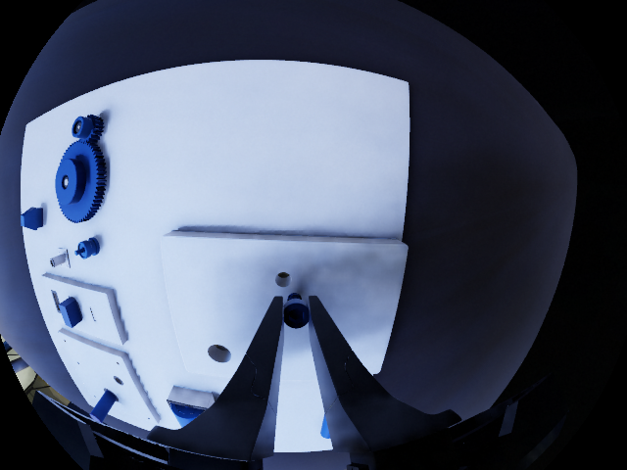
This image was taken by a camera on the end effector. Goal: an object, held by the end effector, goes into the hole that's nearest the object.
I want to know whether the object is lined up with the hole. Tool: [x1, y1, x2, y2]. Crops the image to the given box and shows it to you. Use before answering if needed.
[230, 250, 330, 350]
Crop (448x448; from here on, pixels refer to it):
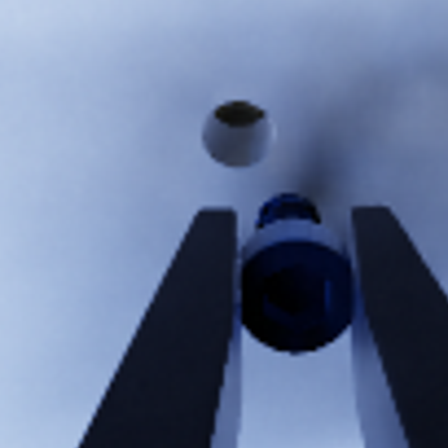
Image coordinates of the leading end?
(288, 222)
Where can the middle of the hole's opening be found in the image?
(238, 135)
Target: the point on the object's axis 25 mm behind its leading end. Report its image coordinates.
(295, 287)
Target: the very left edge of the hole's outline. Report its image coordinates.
(202, 136)
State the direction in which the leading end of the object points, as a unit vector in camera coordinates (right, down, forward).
[-0.11, 0.01, 0.99]
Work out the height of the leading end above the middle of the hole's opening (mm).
3 mm
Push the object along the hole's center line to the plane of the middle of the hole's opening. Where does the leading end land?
(286, 210)
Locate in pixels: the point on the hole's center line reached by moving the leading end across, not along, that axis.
(238, 146)
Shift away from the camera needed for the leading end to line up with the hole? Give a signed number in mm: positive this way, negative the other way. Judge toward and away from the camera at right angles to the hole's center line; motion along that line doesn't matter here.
-11
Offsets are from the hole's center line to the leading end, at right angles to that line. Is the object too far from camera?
Yes
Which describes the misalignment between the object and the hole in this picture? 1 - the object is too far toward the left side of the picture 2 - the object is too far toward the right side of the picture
2
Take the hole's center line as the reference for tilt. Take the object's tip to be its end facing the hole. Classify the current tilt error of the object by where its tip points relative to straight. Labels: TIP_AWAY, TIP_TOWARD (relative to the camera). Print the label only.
TIP_AWAY
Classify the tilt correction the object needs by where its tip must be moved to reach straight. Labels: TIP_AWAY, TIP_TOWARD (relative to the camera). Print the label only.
TIP_TOWARD
